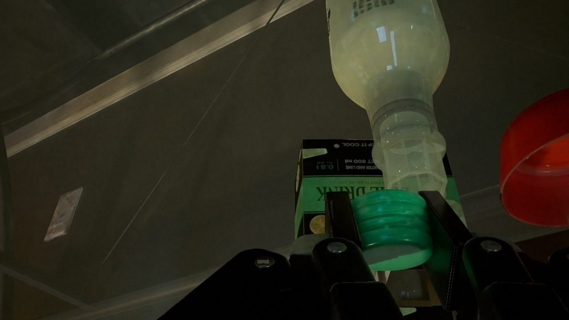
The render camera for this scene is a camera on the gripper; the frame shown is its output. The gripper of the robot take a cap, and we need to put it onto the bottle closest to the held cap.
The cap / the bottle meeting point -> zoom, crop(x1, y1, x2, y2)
crop(310, 110, 520, 320)
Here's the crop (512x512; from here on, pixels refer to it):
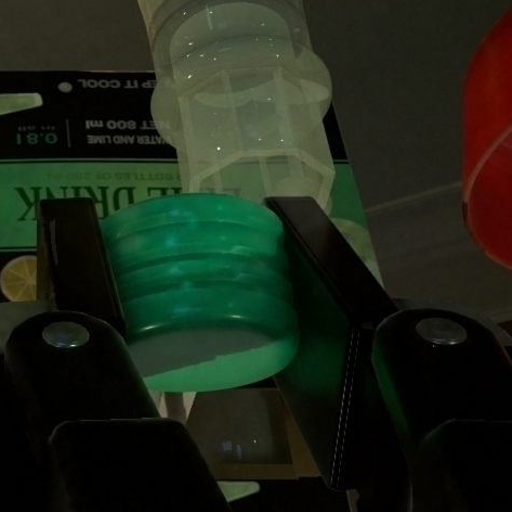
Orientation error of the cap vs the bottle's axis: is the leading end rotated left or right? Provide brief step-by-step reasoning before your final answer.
Leading end at (184, 235)
10 mm back along its center line: (191, 305)
If it were straight, that would be at (193, 300)
The difference has a component of 3.0 px left
At about 7.98 px/mm, that's 3.0 / 7.98 = 0.4 mm
Its tail end leans asin(0.4 / 10) = 2° that way, so its leading end points right
Answer: Right
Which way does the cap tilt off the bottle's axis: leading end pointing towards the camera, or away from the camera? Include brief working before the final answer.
If it were straight, the cap would be seen about 56° from end-on
It's seen about 64° from end-on
Its tail end leans 64 - 56 = 8° away from the camera, so its leading end points towards the camera
Answer: Towards
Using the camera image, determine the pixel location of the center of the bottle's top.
(258, 193)
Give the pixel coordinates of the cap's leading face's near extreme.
(172, 190)
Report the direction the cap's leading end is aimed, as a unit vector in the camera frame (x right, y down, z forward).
[0.01, -0.85, 0.52]
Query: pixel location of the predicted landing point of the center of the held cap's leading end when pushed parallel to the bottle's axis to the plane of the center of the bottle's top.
(178, 195)
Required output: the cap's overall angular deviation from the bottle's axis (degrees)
8°
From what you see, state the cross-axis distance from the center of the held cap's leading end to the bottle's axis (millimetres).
10.8 mm
